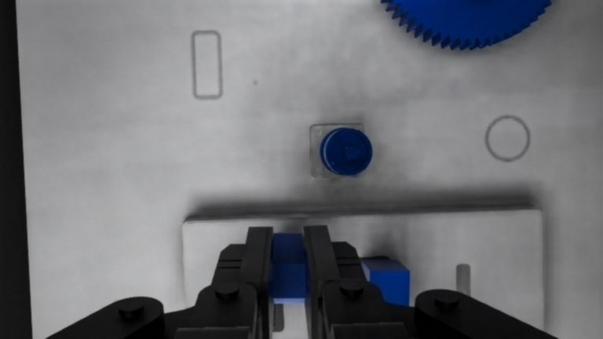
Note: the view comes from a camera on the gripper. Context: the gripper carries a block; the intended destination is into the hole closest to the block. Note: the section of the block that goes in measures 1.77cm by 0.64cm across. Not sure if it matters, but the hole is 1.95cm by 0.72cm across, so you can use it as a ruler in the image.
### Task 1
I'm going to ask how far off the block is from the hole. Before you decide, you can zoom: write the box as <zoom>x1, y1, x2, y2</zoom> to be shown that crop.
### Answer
<zoom>140, 109, 370, 339</zoom>
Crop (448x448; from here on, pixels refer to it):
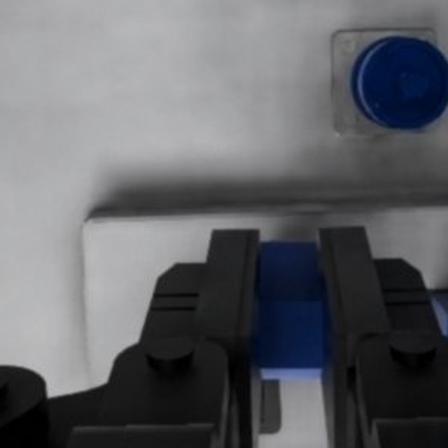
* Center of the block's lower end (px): (289, 294)
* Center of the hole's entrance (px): (241, 364)
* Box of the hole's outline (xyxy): [217, 303, 264, 424]
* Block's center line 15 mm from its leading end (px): (289, 316)
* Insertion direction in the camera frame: [-0.06, -0.05, 1.00]
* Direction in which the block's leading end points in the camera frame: [-0.03, -0.05, 1.00]
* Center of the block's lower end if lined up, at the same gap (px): (240, 368)
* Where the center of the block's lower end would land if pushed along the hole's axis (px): (288, 291)
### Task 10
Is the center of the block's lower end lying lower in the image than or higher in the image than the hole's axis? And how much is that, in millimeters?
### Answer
11.8 mm higher
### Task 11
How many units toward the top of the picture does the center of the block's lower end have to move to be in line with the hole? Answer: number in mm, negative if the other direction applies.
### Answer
-11.8
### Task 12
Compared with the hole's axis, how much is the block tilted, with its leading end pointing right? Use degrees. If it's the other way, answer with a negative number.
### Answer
1.4
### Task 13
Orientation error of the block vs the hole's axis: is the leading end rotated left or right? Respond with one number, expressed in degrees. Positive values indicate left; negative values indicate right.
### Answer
-1.4
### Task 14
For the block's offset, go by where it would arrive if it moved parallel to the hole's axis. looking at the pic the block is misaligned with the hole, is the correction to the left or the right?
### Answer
to the left
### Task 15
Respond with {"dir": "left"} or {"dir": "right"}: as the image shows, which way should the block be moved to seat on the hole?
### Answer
{"dir": "left"}
